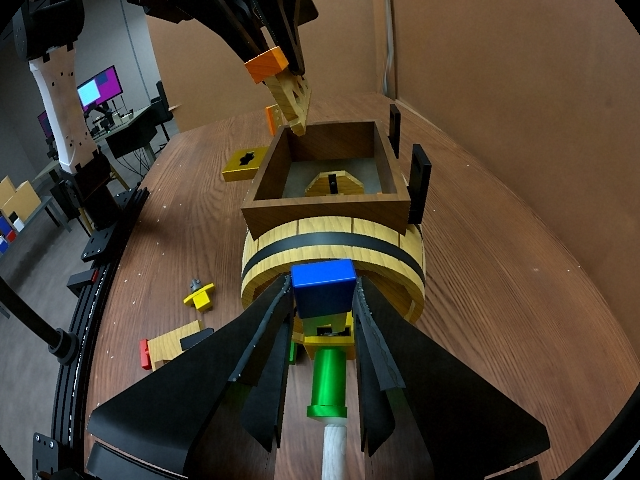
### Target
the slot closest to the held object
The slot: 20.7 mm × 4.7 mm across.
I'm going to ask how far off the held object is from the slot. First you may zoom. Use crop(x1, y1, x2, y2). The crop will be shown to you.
crop(270, 260, 390, 380)
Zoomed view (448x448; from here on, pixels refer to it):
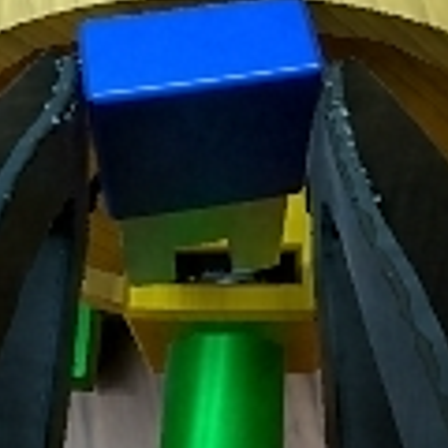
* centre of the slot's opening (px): (222, 265)
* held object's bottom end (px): (202, 271)
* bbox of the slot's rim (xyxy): [145, 246, 298, 281]
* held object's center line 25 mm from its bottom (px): (201, 181)
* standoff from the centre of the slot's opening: 5.8 mm
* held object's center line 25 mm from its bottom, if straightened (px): (181, 184)

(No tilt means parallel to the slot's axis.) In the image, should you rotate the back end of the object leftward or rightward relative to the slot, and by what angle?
Leftward, 5°

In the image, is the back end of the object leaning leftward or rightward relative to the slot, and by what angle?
Rightward, 5°

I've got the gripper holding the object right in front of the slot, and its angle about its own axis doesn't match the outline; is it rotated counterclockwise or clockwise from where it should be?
It's rotated 12° counterclockwise from where it should be.

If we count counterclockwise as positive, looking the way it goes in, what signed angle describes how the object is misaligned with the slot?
12°

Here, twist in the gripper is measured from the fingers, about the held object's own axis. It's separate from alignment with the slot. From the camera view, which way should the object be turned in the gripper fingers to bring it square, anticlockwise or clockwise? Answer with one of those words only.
clockwise

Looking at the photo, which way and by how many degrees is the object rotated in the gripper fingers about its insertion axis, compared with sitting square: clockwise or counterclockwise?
counterclockwise, 11°

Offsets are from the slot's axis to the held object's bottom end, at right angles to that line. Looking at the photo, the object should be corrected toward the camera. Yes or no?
No

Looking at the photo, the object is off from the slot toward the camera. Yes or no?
Yes
